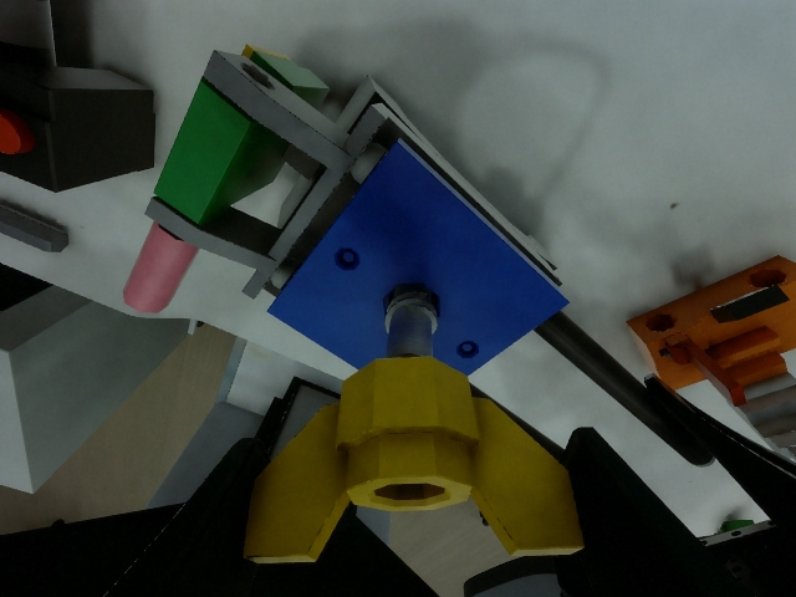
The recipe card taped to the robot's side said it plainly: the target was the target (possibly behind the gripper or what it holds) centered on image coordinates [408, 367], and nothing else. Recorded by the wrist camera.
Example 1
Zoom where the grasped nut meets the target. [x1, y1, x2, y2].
[190, 227, 560, 597]
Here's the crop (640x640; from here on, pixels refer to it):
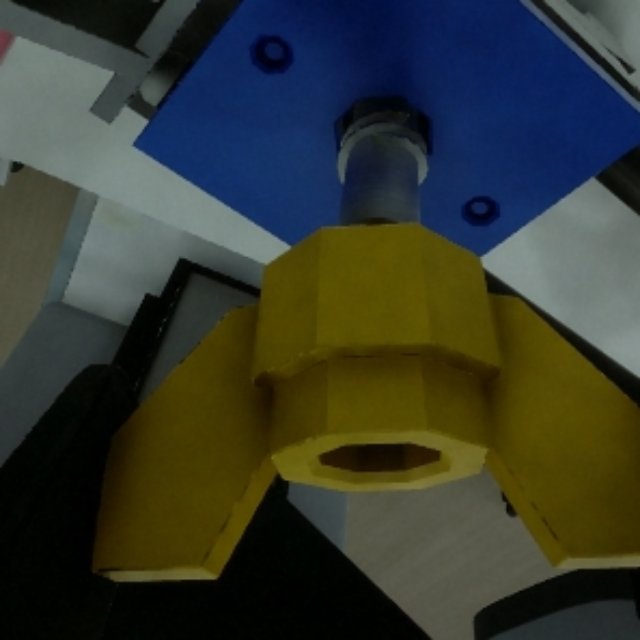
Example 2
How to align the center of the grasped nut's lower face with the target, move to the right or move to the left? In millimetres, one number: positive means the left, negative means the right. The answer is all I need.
-0.3
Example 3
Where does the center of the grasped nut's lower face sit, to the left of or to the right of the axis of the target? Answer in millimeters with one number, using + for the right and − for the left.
-0.3
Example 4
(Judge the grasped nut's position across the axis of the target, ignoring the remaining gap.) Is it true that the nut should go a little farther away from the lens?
Yes
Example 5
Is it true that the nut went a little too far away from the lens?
No
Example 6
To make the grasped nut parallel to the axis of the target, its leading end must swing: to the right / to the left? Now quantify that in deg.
right, 5°
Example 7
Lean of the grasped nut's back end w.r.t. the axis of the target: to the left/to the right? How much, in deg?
right, 5°
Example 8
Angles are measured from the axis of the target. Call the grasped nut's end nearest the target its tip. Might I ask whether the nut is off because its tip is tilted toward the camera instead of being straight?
Yes
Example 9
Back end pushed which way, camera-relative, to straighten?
Toward the camera.
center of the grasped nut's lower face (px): (373, 281)
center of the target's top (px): (377, 242)
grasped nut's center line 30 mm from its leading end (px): (381, 491)
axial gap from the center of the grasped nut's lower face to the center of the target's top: 12.4 mm
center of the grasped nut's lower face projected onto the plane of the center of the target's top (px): (376, 230)
